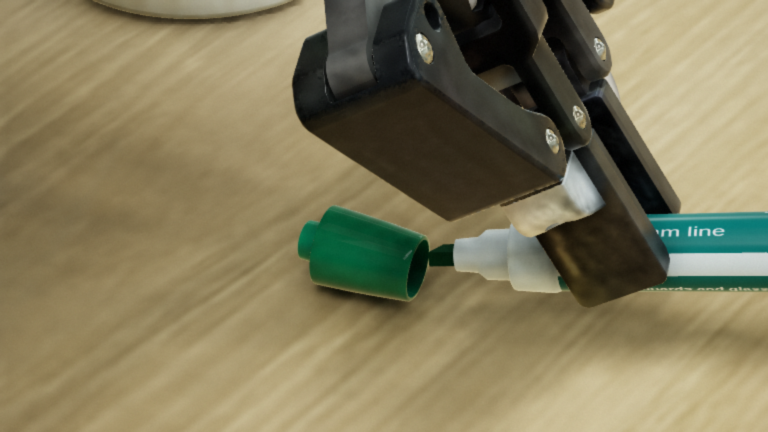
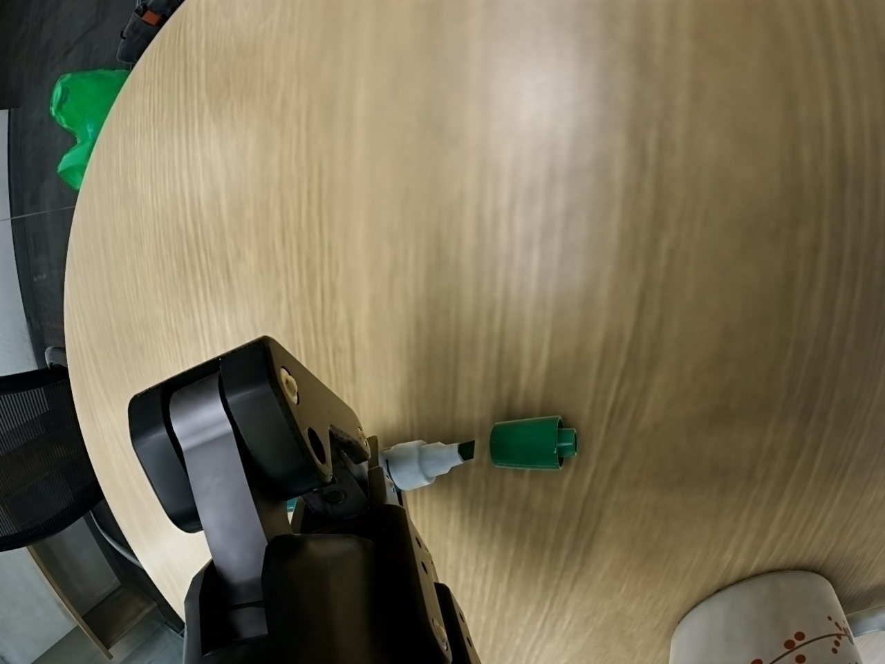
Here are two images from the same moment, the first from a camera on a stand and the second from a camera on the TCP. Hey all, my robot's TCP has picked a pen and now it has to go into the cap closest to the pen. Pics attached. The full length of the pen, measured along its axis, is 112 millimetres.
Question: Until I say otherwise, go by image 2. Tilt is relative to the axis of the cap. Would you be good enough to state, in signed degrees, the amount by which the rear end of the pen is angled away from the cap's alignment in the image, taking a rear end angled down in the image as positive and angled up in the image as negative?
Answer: +14°
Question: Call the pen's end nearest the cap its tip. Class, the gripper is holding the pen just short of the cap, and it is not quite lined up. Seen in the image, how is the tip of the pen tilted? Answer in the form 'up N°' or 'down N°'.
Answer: up 14°
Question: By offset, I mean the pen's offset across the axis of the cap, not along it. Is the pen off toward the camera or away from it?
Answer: toward
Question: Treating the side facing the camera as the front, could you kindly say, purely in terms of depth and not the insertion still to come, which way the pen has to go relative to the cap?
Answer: Toward the back
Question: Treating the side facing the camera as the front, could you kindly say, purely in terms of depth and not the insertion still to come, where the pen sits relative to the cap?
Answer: In front of it
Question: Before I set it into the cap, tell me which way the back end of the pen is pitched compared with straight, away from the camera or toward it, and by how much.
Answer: Toward the camera by 3°
